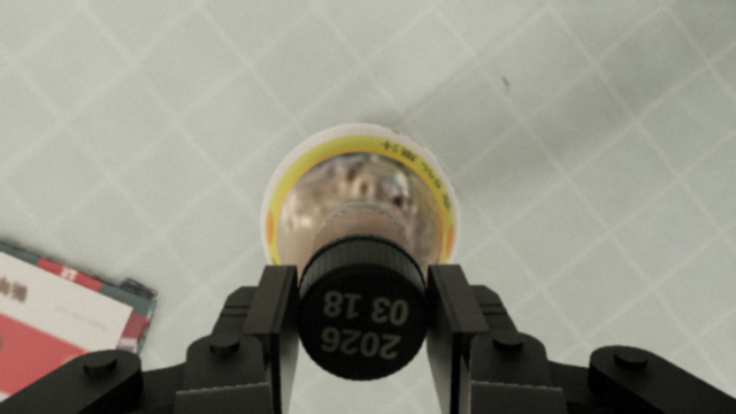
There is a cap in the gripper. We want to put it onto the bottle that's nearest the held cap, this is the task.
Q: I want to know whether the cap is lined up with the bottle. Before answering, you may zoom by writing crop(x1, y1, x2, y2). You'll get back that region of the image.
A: crop(250, 124, 540, 414)
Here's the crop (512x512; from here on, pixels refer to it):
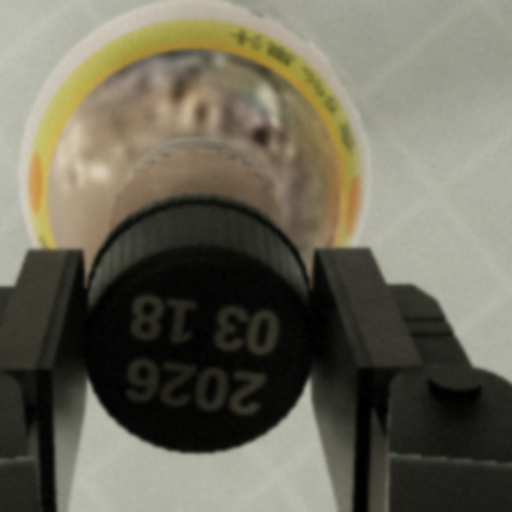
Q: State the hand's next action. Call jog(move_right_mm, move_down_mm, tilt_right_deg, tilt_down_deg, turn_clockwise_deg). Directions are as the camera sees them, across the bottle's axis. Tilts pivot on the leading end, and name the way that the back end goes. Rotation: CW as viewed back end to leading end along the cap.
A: jog(-0.3, -6.3, 0, -12, 0)
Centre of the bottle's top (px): (195, 238)
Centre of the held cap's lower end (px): (198, 297)
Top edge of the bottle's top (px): (195, 150)
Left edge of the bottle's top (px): (107, 238)
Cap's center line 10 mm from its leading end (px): (199, 331)
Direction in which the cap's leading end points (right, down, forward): [-0.02, -0.31, 0.95]
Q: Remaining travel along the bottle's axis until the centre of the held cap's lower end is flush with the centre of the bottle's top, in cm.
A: Hard to tell from nearly end-on: about 0.4 to 2.3 cm. A look from the side would help.
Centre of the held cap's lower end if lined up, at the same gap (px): (196, 252)
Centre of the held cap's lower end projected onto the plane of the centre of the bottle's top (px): (197, 281)
